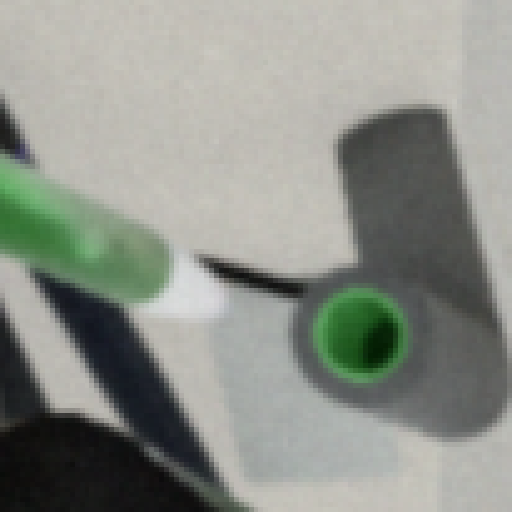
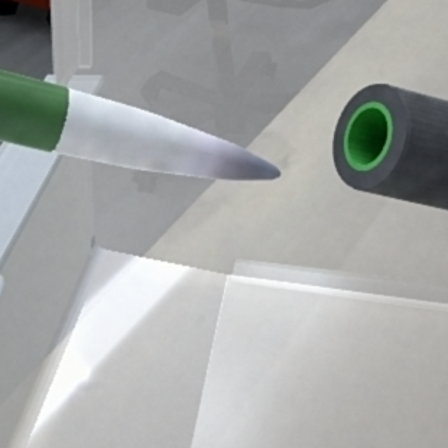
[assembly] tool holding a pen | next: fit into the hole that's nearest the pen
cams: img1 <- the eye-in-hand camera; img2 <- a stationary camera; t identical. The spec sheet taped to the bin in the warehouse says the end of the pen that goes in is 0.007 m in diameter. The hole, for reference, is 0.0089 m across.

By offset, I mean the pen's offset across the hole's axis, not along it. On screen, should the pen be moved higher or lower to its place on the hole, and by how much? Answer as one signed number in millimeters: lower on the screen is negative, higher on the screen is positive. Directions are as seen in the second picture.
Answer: +8.3 mm
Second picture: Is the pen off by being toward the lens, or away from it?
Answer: Toward the lens, 6.3 mm.
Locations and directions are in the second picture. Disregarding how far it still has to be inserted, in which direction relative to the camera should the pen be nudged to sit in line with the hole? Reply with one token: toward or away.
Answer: away
